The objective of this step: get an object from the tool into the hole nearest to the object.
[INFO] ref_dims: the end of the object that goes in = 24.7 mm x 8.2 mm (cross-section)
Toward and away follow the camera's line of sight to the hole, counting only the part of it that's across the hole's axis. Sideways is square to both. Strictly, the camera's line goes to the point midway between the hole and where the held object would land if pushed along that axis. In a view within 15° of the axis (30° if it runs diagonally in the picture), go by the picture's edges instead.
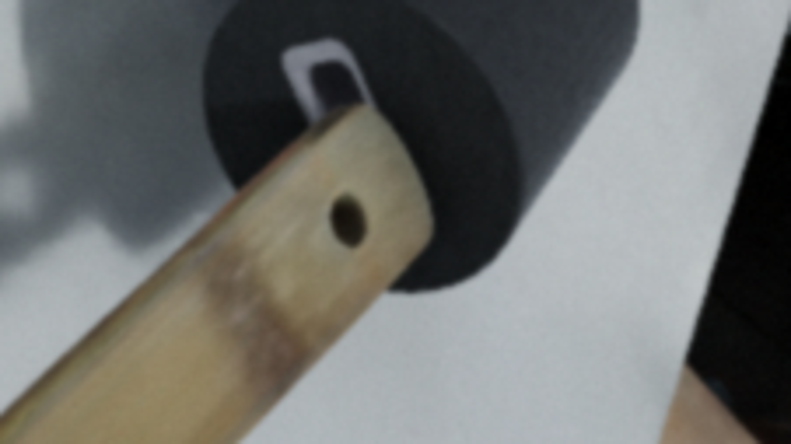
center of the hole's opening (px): (352, 139)
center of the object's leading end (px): (395, 158)
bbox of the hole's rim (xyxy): [291, 56, 414, 218]
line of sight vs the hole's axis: 40.2°

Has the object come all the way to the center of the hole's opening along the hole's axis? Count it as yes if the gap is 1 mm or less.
yes
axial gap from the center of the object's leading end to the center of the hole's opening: 1 mm
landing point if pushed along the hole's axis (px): (397, 156)

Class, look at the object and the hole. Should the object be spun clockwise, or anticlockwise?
clockwise

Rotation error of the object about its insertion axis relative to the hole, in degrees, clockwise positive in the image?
-4.5

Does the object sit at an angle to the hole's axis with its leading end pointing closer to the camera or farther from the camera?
closer

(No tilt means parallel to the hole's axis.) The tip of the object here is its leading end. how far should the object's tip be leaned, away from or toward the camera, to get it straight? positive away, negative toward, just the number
+5.9°
